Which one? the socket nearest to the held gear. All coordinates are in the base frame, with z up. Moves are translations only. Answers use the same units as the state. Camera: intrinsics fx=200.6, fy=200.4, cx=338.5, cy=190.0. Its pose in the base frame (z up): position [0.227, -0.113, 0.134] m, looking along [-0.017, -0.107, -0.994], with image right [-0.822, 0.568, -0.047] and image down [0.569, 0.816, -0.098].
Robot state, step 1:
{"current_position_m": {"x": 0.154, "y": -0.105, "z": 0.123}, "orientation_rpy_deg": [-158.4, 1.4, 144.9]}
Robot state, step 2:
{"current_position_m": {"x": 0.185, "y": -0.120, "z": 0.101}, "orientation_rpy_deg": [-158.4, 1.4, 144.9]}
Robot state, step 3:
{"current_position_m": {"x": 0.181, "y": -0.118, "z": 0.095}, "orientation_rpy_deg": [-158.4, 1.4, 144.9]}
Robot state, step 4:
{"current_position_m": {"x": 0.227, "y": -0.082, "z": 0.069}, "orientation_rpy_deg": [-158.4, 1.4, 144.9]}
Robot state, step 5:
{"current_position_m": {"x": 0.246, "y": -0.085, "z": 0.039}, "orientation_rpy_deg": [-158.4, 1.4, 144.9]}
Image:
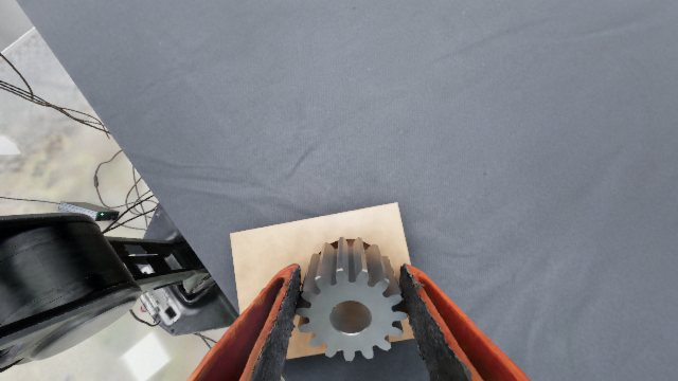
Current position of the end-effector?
{"x": 0.246, "y": -0.085, "z": 0.039}

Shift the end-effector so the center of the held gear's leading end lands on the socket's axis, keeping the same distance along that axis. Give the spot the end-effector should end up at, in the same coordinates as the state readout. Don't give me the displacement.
{"x": 0.249, "y": -0.080, "z": 0.039}
